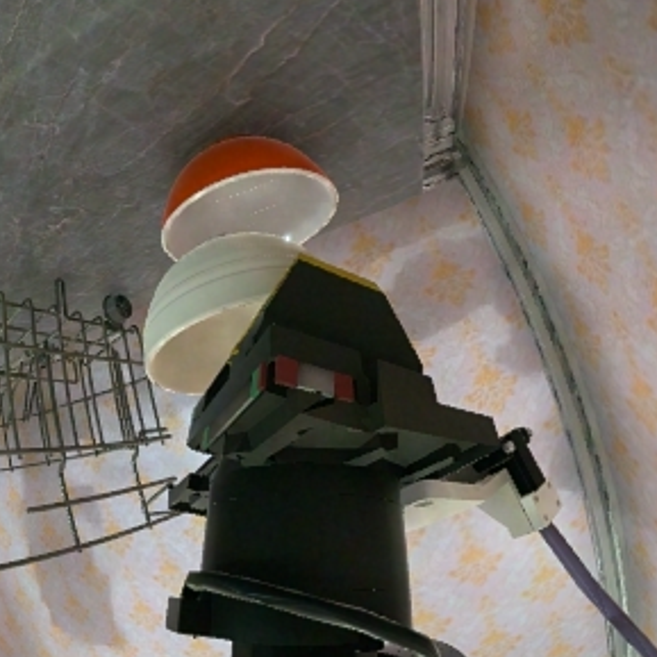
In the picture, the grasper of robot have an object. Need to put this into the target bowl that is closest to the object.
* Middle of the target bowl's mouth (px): (252, 227)
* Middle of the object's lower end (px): (228, 259)
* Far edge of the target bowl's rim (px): (259, 260)
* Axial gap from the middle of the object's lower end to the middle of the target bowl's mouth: 22.2 mm
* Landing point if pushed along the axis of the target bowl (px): (220, 227)
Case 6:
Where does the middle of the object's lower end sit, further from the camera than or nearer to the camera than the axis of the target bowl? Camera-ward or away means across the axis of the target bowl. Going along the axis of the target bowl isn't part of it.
Nearer
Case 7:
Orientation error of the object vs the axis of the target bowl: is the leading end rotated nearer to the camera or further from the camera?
Further
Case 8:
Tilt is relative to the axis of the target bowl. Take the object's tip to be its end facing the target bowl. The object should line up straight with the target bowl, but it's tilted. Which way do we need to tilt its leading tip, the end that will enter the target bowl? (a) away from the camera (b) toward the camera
b
